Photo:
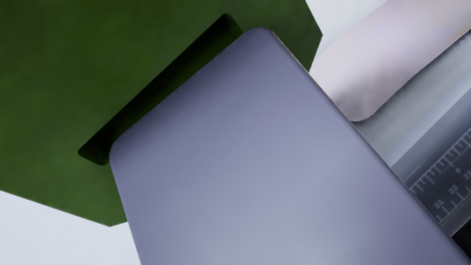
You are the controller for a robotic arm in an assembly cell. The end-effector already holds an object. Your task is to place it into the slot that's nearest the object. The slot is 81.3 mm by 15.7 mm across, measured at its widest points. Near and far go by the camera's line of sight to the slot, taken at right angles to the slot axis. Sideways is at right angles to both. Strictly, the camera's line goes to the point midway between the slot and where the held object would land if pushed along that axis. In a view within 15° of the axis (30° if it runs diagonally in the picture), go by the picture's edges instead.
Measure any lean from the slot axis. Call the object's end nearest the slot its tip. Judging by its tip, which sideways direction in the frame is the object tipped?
Right
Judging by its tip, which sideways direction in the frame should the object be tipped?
Left
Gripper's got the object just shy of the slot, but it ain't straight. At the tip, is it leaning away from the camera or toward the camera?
Toward
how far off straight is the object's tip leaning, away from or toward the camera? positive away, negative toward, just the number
-3°
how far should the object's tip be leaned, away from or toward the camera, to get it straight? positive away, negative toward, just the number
+3°
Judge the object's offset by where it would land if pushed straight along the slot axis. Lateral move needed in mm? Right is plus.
-8.8 mm
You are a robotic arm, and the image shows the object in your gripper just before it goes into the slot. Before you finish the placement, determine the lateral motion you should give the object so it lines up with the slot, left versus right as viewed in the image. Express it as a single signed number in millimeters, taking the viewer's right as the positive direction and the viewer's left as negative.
-8.8 mm
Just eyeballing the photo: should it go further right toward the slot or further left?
It should go further left.
